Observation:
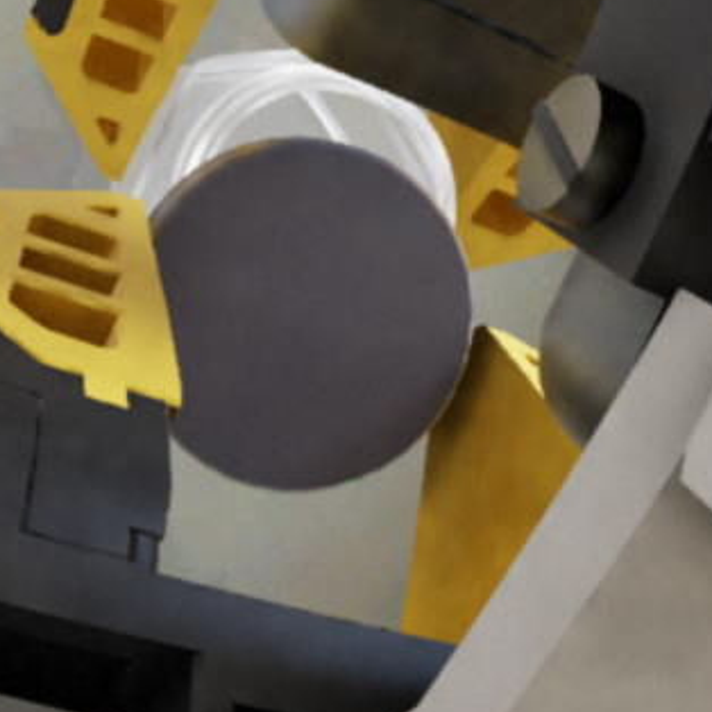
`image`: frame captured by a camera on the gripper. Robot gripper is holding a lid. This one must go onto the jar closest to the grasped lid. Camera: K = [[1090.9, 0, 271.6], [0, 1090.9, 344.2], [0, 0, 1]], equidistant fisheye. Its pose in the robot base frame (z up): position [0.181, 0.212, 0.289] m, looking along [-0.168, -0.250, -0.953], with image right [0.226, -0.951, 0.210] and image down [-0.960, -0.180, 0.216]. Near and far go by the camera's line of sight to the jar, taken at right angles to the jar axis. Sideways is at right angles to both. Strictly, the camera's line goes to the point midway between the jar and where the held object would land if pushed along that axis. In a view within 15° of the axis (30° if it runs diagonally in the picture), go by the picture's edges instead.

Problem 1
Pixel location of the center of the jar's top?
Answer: (323, 210)
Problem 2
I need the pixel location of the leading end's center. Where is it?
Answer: (293, 312)
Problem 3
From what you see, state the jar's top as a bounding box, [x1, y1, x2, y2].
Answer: [179, 66, 457, 351]
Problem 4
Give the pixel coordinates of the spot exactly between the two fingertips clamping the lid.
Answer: (305, 286)
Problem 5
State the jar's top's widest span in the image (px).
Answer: 287
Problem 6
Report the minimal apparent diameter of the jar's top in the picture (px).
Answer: 271
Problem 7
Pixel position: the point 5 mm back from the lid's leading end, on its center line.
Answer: (302, 317)
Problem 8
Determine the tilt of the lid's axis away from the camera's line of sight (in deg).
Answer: 16.7
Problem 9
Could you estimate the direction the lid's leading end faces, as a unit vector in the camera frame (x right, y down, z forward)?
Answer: [-0.23, -0.17, 0.96]
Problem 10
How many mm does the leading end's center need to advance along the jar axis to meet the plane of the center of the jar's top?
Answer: 10 mm
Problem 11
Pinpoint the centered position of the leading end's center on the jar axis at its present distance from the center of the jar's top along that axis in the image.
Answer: (340, 217)
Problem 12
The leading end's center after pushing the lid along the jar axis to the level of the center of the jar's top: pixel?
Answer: (279, 300)
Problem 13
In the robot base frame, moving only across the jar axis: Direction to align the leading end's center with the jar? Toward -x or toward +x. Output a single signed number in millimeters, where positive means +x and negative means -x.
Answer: 15
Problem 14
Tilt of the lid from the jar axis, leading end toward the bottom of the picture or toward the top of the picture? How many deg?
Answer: 3.1° down
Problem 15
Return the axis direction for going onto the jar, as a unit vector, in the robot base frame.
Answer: [0.00, 0.00, -1.00]
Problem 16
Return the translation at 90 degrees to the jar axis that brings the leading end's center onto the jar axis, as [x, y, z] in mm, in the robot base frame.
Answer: [14.7, -3.5, 0.0]
